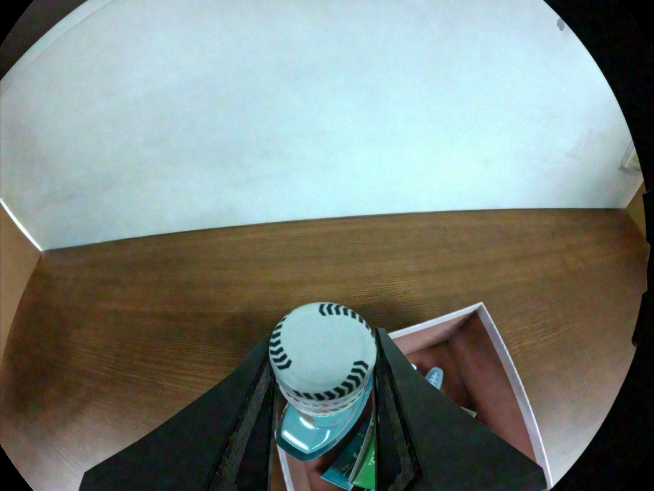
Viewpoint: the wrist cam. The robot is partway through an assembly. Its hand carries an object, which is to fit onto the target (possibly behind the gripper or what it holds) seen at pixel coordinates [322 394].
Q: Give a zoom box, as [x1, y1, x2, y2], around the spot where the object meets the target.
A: [240, 300, 400, 460]
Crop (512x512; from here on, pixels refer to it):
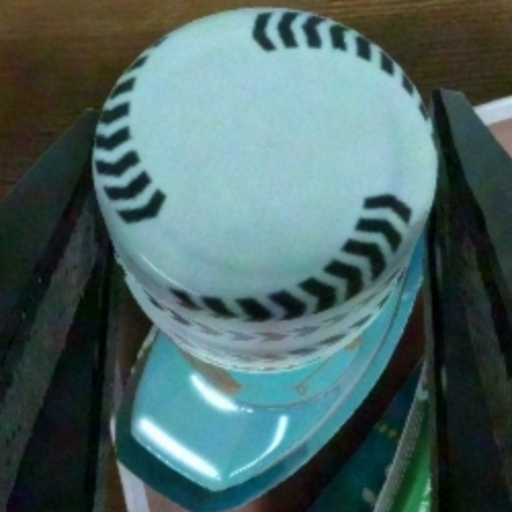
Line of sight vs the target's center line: 7°
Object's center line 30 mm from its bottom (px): [264, 161]
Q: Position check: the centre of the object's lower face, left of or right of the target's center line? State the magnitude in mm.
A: 0 mm
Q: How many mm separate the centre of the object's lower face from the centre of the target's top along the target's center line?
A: Can't tell exactly from nearly end-on: probably 0 to 9 mm. A look from the side would settle it.
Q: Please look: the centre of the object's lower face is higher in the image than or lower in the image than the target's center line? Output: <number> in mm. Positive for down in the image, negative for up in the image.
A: -6
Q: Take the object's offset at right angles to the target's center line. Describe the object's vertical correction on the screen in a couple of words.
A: Move it down
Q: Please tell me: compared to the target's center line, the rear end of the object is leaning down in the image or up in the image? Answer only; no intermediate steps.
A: Up
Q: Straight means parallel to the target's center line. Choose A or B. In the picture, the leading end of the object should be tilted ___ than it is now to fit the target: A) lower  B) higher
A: B
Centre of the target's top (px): [263, 302]
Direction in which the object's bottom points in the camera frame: [-0.03, 0.70, 0.72]
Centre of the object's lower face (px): [261, 247]
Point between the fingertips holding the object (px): [270, 144]
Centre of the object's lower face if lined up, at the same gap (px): [260, 297]
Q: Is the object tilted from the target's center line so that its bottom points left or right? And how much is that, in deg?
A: Left, 4°
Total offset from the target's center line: 6 mm
